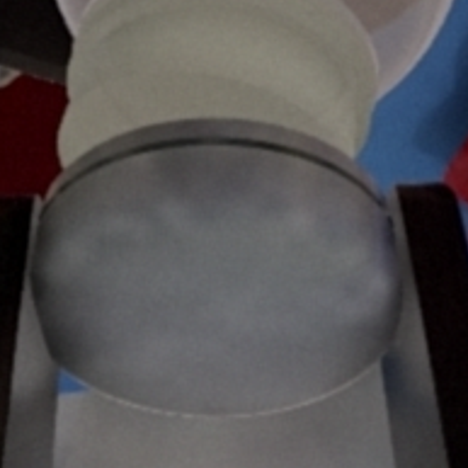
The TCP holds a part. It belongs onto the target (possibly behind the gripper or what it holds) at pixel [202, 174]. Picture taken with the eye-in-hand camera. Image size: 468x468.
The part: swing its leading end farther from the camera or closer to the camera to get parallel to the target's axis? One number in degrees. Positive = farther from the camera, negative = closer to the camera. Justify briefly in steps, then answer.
Leading end at (215, 246)
10 mm back along its center line: (214, 319)
If it were straight, that would be at (201, 324)
The difference has a component of 6.0 px closer to the camera
At about 4.33 px/mm, that's 6.0 / 4.33 = 1.4 mm
Its rear end leans asin(1.4 / 10) = 8° that way, so its leading end points farther from the camera
=> -8
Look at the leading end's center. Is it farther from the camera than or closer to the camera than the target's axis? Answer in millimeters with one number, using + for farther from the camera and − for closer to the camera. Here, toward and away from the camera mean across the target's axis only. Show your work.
Leading end at (215, 246), target at (202, 174)
Gap along the axis ≈ 9.8 mm
Pushed straight on, it lands at (227, 177)
Its miss has a component of 1.9 px closer to the camera
Scale that way ≈ 5.01 px/mm
Offset = 1.9 / 5.01 = 0.4 mm
=> -0.4
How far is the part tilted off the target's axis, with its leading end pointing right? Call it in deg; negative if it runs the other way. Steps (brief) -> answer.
Leading end at (215, 246)
10 mm back along its center line: (214, 319)
If it were straight, that would be at (201, 324)
The difference has a component of 11.8 px right
At about 9.65 px/mm, that's 11.8 / 9.65 = 1.2 mm
Its rear end leans asin(1.2 / 10) = 7° that way, so its leading end points left
=> -7
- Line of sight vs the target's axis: 54°
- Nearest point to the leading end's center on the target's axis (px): (188, 242)
